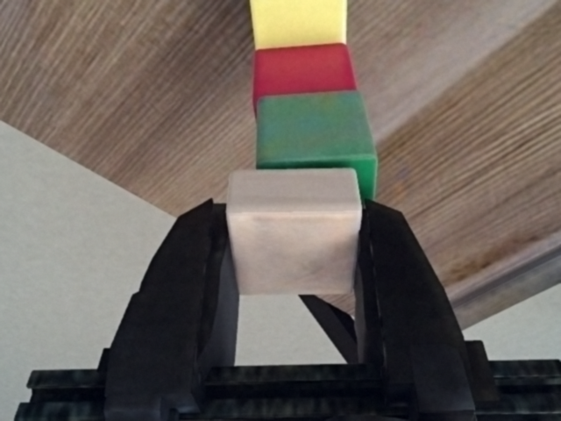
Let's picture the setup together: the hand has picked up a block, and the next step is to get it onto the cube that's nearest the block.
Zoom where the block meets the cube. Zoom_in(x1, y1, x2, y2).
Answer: zoom_in(170, 30, 500, 360)
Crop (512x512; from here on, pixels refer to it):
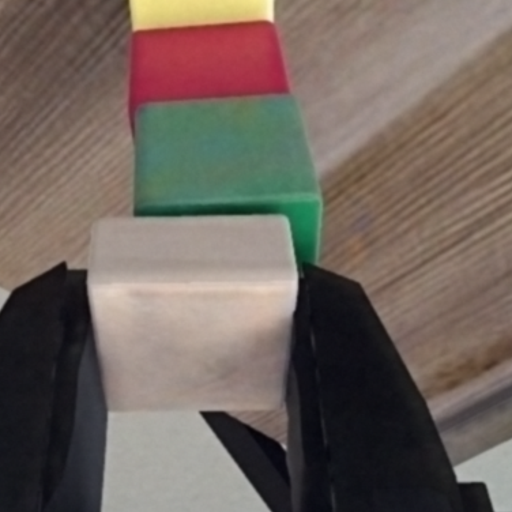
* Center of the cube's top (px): x=229, y=270
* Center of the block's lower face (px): x=191, y=282
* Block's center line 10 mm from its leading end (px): x=192, y=328
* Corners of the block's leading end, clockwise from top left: x=92, y=212, x=288, y=208, x=275, y=342, x=110, y=345
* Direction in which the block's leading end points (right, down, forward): [0.01, -0.71, 0.71]
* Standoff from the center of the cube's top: 2.9 mm
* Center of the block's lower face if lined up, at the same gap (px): x=230, y=283
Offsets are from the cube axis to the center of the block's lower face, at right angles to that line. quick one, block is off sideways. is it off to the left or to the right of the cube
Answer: to the left
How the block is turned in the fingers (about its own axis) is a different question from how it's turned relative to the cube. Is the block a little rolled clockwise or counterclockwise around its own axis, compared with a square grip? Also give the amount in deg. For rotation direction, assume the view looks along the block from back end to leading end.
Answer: 1° clockwise
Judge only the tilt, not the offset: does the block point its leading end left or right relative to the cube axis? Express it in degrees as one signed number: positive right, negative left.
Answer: 0
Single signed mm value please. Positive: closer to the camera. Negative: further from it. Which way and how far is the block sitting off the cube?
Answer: 0.6
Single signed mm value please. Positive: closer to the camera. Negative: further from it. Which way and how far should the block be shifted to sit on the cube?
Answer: -0.6
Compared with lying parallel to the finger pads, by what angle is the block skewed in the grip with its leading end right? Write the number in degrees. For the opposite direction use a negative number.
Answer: 0
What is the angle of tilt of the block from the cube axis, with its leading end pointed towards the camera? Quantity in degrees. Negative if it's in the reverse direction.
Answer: 0
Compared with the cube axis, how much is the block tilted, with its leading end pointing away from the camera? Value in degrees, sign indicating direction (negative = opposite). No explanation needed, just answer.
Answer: 0
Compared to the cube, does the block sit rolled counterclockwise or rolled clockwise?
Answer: Clockwise
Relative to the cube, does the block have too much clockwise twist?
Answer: Yes.
